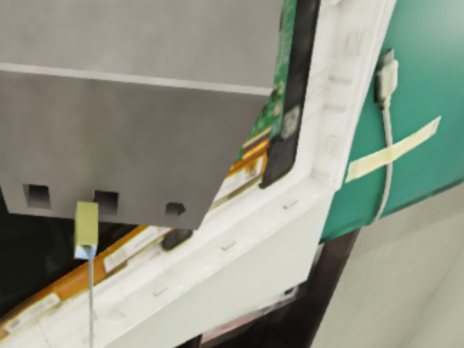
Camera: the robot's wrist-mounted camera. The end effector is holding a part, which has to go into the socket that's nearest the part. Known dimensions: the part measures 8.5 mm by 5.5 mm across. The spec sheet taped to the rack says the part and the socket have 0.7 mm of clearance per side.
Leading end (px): [86, 210]
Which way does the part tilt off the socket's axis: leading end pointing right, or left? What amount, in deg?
Left, 4 degrees
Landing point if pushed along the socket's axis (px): [86, 201]
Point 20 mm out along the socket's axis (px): [99, 277]
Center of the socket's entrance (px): [105, 203]
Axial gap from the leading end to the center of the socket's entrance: 0.0023 m
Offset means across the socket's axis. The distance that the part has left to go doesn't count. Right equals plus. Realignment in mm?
5.2 mm
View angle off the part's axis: 59 degrees
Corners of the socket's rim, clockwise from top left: [93, 190], [119, 192], [116, 215], [92, 213]
